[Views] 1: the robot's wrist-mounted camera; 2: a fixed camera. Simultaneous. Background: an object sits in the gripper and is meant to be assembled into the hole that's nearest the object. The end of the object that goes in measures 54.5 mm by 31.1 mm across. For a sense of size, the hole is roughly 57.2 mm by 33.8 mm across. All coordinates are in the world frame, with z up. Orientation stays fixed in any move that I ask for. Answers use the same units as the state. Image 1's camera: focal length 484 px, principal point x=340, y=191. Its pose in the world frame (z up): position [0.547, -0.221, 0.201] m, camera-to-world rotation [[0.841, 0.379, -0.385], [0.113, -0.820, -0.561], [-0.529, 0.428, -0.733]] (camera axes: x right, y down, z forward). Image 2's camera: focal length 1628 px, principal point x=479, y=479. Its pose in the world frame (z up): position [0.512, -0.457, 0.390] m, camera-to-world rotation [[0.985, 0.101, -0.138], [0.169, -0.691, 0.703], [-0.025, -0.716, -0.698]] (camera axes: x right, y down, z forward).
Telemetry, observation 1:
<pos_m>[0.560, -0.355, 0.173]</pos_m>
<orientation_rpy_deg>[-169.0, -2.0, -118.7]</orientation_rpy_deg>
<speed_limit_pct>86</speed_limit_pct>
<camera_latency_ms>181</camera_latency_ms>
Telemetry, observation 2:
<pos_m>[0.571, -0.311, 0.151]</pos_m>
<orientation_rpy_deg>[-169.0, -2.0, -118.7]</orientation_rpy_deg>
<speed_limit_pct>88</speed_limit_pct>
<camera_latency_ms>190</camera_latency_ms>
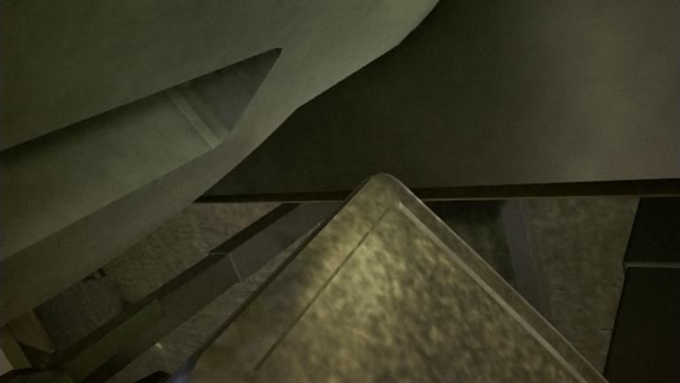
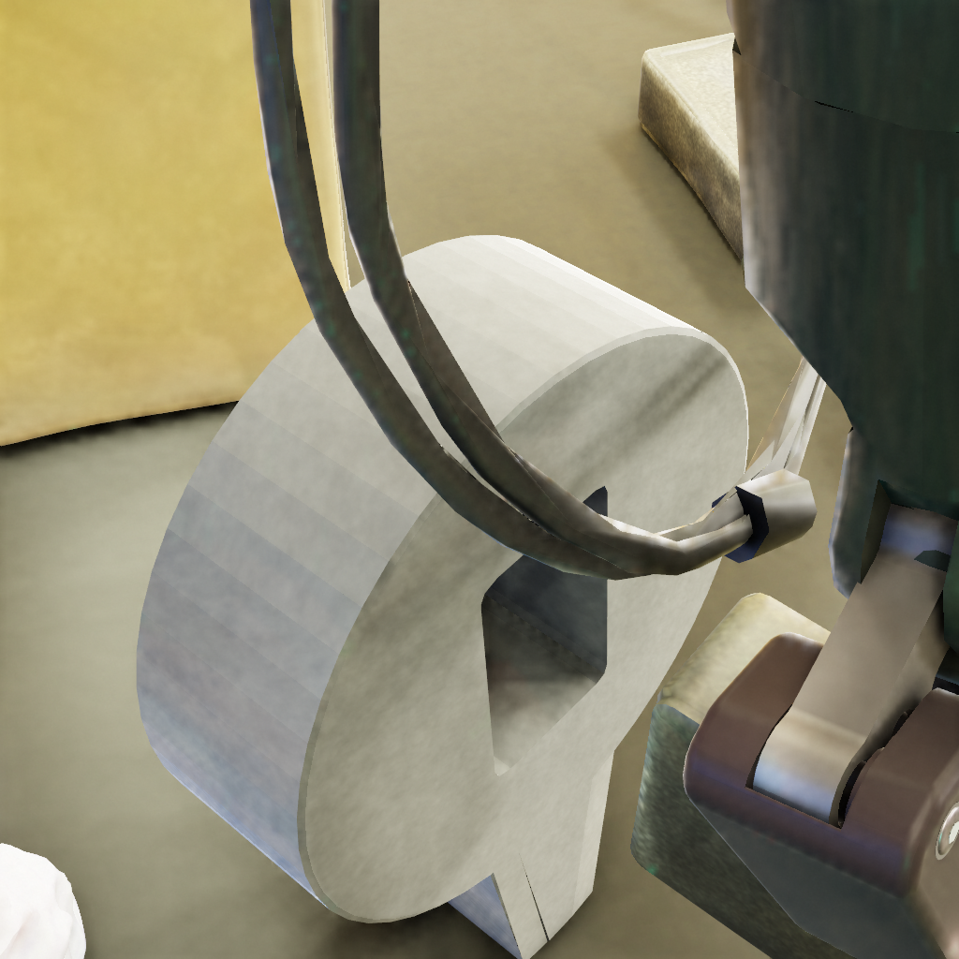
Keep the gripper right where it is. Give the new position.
[0.571, -0.311, 0.151]
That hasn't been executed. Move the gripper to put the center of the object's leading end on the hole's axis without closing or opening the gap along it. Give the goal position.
[0.570, -0.313, 0.154]
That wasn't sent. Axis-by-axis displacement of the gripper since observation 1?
[0.011, 0.044, -0.022]
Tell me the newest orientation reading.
[-169.0, -2.0, -118.7]
